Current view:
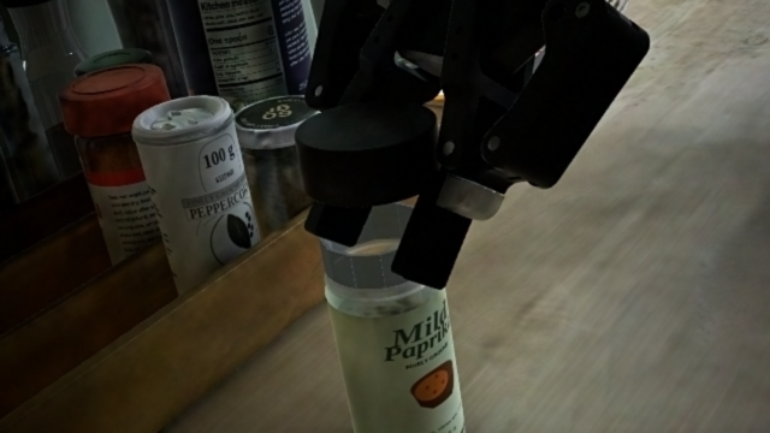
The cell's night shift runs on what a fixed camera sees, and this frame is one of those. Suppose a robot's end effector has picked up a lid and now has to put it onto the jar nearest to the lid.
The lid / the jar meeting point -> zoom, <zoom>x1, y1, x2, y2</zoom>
<zoom>150, 60, 520, 430</zoom>
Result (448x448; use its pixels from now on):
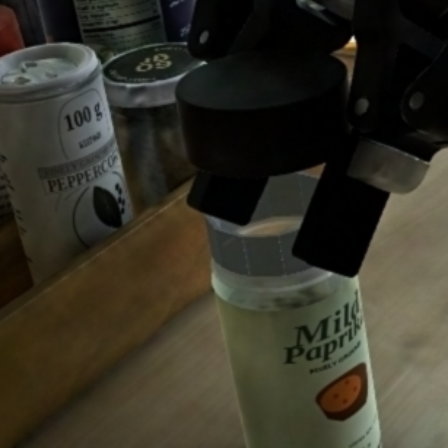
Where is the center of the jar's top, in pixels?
(272, 202)
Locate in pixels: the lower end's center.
(270, 142)
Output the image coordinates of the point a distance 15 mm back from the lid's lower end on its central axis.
(263, 93)
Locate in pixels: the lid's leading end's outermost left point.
(185, 154)
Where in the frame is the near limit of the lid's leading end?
(276, 177)
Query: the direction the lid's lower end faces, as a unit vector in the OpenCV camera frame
[0.13, 0.90, 0.43]
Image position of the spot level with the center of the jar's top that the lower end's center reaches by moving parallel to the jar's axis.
(285, 236)
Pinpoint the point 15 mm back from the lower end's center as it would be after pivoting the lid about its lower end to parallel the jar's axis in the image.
(262, 94)
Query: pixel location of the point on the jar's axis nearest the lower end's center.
(257, 112)
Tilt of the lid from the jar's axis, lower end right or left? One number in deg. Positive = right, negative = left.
-1
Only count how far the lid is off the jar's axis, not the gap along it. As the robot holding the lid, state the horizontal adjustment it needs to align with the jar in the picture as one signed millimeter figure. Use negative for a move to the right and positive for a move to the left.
+2 mm
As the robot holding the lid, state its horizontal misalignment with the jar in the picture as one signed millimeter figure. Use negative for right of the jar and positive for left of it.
-2 mm
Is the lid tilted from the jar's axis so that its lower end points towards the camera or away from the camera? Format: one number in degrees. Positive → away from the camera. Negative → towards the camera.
-2
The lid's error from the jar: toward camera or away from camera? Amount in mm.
Toward camera, 23 mm.
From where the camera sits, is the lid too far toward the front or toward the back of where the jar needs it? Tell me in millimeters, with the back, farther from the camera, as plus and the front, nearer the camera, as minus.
-23 mm
